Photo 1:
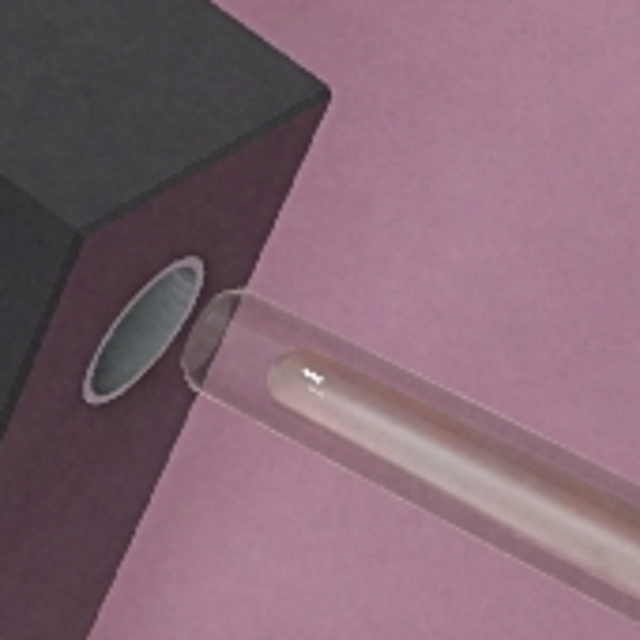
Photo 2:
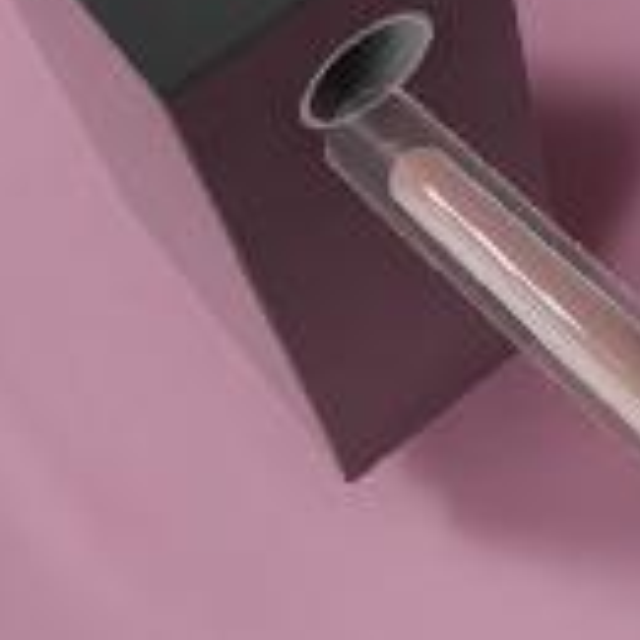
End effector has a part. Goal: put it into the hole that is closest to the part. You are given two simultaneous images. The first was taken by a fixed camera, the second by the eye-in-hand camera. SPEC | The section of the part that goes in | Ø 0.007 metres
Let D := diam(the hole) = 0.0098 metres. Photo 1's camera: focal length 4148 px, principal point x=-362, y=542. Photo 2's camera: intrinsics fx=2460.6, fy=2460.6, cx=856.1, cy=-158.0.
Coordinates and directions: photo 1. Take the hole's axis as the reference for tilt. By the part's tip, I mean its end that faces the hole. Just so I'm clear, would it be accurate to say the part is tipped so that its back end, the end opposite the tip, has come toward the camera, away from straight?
Yes
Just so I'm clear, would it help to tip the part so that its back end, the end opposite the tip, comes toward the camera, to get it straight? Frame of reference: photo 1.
No
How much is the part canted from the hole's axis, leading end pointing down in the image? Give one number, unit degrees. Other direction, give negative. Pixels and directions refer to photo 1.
9
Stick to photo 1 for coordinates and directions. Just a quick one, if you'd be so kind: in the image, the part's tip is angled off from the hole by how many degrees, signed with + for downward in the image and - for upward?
+9°
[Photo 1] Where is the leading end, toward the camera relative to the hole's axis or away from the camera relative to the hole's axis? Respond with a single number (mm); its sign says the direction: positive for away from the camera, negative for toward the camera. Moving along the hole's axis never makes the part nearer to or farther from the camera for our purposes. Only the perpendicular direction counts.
-6
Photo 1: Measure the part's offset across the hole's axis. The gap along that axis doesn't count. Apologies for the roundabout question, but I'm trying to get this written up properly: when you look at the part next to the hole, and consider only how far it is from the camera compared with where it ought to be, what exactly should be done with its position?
Move it farther from the camera
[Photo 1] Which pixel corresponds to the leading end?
x=206, y=332
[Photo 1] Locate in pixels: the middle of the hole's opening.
x=144, y=331
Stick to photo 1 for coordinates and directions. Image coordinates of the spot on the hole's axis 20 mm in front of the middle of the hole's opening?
x=395, y=522
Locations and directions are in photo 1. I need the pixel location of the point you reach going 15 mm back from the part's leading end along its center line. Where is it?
x=423, y=443
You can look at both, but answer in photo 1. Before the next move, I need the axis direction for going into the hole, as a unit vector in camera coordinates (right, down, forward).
[-0.71, -0.60, 0.37]
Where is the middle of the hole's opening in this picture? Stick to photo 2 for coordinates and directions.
x=367, y=71
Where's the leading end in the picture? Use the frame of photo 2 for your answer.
x=358, y=120
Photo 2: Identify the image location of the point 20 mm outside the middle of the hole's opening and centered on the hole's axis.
x=543, y=274
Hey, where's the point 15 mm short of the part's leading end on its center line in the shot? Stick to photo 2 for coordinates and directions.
x=505, y=255
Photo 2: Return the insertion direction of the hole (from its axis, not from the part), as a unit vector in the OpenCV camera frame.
[-0.67, -0.65, 0.36]
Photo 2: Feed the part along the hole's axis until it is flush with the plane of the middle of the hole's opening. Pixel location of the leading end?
x=312, y=66
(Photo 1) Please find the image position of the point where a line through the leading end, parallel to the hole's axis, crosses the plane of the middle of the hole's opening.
x=140, y=281
